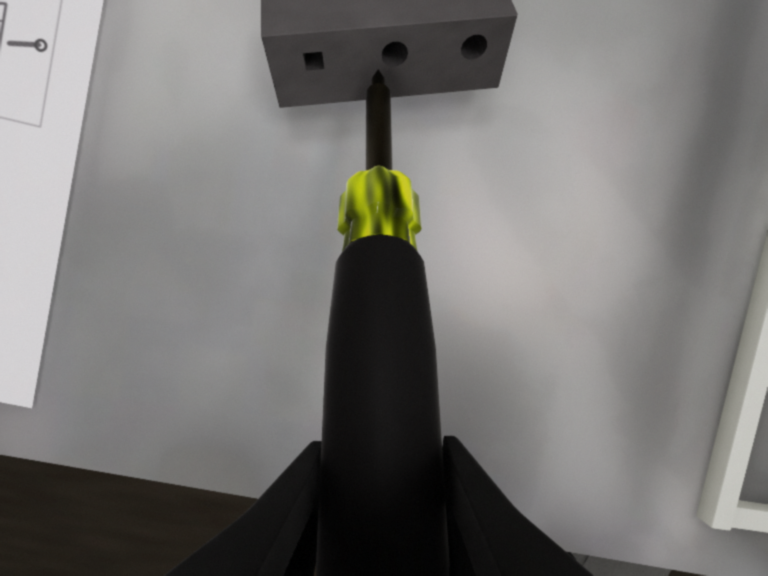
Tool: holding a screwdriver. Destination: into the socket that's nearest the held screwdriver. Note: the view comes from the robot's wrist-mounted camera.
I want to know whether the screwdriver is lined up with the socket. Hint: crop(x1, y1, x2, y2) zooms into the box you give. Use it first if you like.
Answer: crop(330, 20, 430, 120)
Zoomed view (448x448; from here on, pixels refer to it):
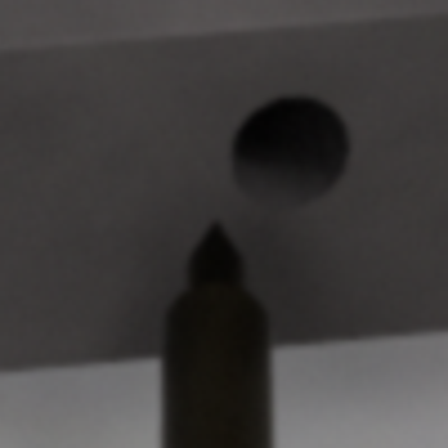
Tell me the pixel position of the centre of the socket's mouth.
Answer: [290, 153]
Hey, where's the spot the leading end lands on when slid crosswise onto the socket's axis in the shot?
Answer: [299, 194]
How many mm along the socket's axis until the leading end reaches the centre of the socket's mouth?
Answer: 5.5 mm
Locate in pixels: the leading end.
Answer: [215, 219]
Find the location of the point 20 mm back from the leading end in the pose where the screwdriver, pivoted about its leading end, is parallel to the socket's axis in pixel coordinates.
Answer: [245, 376]
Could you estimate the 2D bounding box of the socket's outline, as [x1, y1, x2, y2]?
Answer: [230, 96, 349, 207]
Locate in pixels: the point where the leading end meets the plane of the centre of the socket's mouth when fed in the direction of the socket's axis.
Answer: [207, 178]
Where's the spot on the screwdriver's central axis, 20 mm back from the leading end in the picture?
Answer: [216, 371]
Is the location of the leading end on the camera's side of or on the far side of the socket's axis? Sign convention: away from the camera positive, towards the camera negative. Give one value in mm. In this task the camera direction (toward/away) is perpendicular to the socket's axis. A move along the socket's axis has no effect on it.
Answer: 0.3
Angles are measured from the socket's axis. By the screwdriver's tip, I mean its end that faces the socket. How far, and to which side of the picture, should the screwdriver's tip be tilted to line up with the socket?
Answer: 6° to the left
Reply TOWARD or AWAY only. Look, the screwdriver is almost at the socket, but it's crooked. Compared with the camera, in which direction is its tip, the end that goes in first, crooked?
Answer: AWAY
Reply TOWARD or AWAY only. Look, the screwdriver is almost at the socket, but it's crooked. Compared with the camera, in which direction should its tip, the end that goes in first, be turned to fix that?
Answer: TOWARD
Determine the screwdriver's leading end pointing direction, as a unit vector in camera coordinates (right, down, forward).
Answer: [-0.01, -0.87, 0.49]
